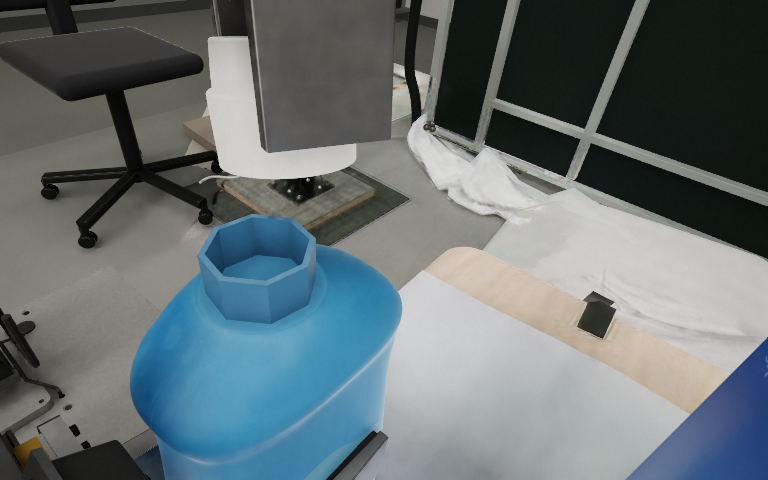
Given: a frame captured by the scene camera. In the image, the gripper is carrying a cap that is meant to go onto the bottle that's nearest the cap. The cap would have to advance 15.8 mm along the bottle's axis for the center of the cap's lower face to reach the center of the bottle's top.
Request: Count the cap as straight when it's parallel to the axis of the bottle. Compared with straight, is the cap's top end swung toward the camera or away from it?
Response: The top end is swung away from the camera.
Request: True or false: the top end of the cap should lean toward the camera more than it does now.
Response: True
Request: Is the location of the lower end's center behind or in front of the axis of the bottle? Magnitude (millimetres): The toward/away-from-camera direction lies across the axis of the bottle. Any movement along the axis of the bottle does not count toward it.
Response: 12.5 mm behind
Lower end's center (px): [289, 158]
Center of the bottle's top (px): [259, 246]
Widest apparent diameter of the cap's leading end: 137 px
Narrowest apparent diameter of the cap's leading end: 36 px
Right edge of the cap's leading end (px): [355, 154]
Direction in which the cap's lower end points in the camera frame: [0.00, 0.90, 0.43]
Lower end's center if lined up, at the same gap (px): [253, 188]
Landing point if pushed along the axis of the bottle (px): [291, 213]
